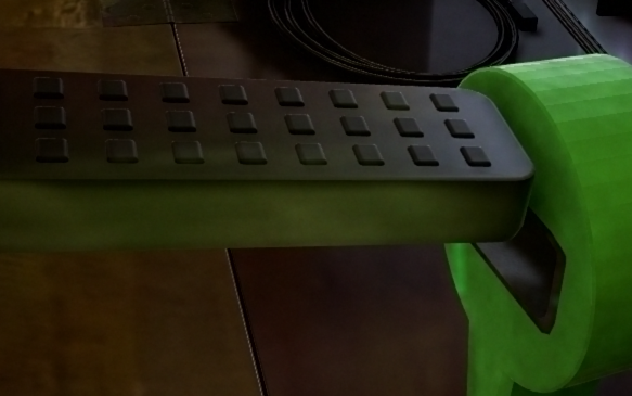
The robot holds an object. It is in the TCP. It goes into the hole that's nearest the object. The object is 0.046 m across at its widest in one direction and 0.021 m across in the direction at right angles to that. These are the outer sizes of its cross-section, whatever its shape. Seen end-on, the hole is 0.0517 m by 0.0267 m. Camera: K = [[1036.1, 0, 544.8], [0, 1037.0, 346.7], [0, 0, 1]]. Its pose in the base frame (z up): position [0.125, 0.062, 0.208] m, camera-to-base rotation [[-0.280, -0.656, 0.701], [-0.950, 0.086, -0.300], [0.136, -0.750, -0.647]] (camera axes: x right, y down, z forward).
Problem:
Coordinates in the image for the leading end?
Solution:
(507, 163)
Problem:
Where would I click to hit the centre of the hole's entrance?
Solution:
(505, 235)
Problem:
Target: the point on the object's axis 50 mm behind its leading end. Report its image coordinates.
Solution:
(312, 160)
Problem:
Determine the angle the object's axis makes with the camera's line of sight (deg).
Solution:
67°
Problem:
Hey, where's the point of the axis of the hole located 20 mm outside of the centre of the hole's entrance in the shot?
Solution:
(440, 249)
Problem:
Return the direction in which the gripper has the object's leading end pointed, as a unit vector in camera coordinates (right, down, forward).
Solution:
[0.91, -0.06, 0.41]
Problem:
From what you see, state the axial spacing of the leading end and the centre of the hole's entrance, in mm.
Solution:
4.7 mm
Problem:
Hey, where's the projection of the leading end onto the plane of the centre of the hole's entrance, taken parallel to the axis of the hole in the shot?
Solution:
(523, 160)
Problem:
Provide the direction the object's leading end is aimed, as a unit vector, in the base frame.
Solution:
[0.08, -0.99, -0.10]
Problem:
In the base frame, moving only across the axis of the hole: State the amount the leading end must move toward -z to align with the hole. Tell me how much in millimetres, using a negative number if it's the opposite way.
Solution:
26.1
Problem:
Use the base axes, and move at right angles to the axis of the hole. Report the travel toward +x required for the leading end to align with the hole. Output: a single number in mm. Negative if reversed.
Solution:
3.5
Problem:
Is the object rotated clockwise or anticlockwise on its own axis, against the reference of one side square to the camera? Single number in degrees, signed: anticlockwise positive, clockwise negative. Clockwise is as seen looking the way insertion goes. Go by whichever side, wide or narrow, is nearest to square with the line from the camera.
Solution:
-31
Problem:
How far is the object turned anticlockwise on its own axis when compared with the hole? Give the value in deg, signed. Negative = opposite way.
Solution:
-1
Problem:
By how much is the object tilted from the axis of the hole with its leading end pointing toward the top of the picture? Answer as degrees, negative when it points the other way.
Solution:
-10
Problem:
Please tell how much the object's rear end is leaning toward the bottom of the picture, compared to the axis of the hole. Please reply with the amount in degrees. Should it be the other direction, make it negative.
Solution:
-10
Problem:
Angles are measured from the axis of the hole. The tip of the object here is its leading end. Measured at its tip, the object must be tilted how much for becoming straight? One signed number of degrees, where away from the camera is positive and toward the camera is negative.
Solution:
+4°
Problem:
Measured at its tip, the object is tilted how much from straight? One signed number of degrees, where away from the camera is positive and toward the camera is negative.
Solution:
-4°
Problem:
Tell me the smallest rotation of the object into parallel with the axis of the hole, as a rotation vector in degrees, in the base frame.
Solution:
[-5, -1, 9]
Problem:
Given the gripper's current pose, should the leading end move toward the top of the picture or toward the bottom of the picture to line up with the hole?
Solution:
down
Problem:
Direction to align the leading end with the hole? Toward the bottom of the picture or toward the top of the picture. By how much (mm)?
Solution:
down, 18.6 mm
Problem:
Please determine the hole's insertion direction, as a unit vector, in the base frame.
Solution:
[0.23, -0.97, 0.00]
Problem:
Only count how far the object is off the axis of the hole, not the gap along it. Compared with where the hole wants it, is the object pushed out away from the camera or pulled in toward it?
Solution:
Pulled in
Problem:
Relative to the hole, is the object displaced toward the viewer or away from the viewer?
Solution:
Toward the viewer
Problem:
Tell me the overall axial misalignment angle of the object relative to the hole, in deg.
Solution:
10°
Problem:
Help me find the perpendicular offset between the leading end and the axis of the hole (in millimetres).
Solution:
26.4 mm
